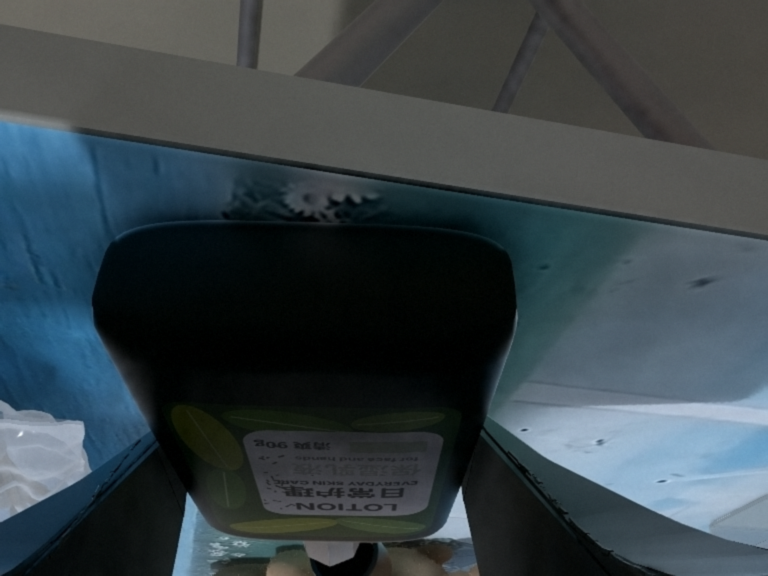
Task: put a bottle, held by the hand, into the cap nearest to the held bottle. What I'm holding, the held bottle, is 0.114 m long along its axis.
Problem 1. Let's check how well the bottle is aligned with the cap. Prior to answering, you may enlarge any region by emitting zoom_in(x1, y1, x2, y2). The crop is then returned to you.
zoom_in(210, 366, 420, 576)
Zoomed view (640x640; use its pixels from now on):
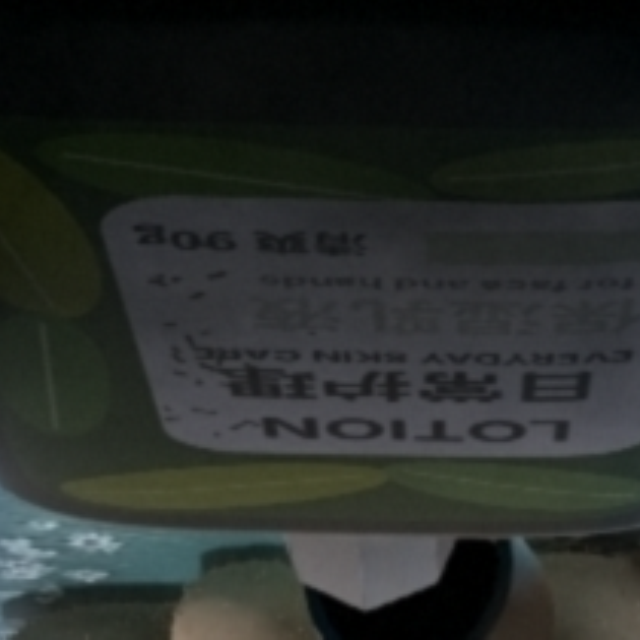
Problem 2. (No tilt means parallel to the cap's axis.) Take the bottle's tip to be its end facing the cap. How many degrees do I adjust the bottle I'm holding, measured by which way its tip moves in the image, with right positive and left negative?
12°
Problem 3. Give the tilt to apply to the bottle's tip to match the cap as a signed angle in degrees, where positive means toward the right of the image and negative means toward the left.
+12°
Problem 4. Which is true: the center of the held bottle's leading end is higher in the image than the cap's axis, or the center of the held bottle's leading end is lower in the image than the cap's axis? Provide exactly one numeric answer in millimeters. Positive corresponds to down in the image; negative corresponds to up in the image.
2.1
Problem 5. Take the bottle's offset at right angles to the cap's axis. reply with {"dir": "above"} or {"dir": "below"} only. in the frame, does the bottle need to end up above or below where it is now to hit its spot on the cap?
{"dir": "above"}
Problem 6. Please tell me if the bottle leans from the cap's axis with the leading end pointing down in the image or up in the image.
down
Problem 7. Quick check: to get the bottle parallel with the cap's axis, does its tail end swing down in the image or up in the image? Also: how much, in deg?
down, 2 degrees
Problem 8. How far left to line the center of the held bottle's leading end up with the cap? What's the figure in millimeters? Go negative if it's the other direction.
3.0
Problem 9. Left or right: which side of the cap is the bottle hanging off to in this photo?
right
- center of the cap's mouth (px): [407, 566]
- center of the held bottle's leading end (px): [371, 510]
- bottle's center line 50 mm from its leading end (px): [350, 290]
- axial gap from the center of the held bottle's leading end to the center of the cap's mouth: 27.3 mm
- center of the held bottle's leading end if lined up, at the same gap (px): [338, 488]
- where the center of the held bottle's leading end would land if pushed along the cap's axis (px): [437, 586]
